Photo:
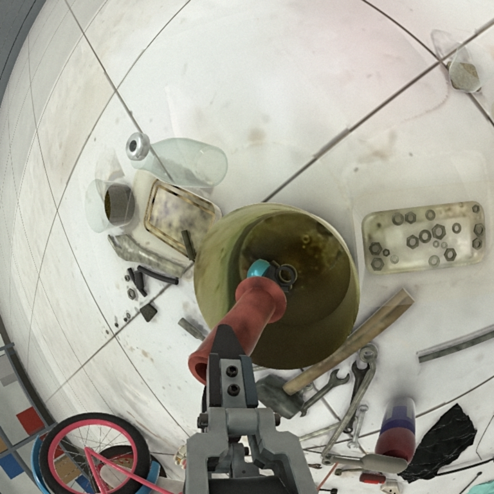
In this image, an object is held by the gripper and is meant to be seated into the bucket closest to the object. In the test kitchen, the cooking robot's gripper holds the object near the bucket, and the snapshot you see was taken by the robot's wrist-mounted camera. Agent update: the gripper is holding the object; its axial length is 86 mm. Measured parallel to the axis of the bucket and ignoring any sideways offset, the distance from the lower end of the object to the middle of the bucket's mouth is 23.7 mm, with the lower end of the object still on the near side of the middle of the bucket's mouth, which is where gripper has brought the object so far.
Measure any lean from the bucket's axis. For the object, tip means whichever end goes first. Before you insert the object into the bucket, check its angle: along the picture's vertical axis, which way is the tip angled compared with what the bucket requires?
Up

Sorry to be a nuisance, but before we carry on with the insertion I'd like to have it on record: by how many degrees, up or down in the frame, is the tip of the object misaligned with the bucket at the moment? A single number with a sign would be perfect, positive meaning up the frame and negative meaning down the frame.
+8°

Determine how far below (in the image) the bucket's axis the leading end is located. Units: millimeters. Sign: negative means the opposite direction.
-5.5

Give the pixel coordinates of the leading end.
[261, 299]

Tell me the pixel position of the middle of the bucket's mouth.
[267, 295]

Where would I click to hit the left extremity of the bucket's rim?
[194, 282]

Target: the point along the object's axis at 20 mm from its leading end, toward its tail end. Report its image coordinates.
[252, 312]

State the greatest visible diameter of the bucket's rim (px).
173

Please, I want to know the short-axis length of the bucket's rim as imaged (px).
154

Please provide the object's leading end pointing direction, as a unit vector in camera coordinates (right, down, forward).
[0.38, -0.32, 0.87]

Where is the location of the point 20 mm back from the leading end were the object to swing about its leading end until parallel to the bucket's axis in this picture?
[250, 309]

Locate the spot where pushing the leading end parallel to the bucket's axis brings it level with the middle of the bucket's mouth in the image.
[271, 290]
